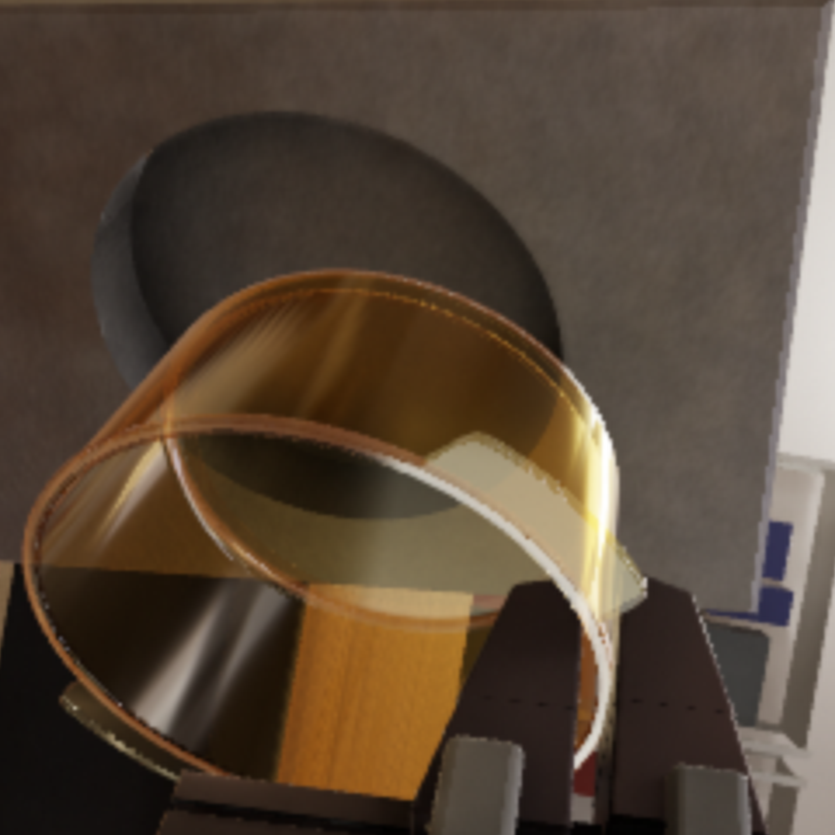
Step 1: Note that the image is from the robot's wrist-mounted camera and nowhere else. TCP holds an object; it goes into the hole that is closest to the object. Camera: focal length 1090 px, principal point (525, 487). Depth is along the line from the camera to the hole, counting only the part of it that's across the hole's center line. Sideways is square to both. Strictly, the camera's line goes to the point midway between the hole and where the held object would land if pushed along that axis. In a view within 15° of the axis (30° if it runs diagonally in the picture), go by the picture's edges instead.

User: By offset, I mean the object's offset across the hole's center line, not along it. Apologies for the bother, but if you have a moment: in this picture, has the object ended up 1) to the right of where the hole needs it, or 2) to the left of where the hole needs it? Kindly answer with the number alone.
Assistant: 1
